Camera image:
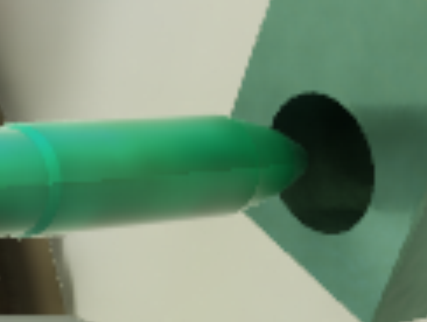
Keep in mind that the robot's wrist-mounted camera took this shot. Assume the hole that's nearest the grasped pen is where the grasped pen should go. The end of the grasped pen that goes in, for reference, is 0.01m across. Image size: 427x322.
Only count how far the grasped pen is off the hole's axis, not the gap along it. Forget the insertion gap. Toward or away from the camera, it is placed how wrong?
Too far away from the camera
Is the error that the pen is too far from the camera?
Yes
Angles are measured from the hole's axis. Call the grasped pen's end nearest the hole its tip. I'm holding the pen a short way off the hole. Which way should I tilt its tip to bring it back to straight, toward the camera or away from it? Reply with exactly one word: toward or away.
toward
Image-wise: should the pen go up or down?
Down
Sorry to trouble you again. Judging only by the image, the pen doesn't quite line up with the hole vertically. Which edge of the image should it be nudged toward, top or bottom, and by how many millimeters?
Bottom, 0.8 mm
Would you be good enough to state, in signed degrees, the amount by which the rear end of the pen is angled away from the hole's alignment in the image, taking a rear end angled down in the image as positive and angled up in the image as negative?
-3.6°
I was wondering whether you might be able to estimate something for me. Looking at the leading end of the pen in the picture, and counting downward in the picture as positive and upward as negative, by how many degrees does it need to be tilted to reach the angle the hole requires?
-3.6°
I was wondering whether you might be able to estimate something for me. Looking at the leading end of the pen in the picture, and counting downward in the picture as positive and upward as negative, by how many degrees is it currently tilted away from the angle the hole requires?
+3.6°
